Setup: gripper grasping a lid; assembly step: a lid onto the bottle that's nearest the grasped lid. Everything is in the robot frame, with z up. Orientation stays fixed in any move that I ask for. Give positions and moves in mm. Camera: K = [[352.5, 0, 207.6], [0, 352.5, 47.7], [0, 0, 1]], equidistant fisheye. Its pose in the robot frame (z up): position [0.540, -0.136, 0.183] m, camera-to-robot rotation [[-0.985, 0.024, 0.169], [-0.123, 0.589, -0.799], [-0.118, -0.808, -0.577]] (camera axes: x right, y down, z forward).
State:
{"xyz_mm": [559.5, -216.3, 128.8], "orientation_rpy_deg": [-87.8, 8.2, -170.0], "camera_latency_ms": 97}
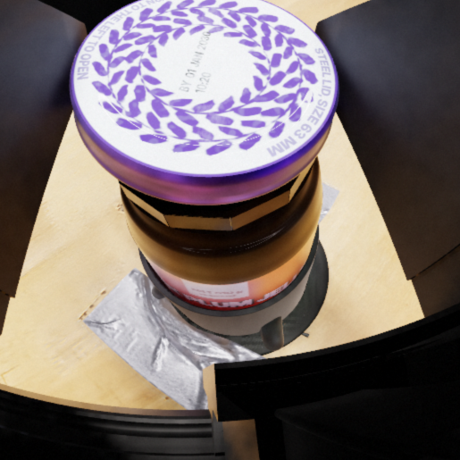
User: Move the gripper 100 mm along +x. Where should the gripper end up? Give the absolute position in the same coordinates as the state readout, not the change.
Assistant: [659.5, -216.3, 128.8]
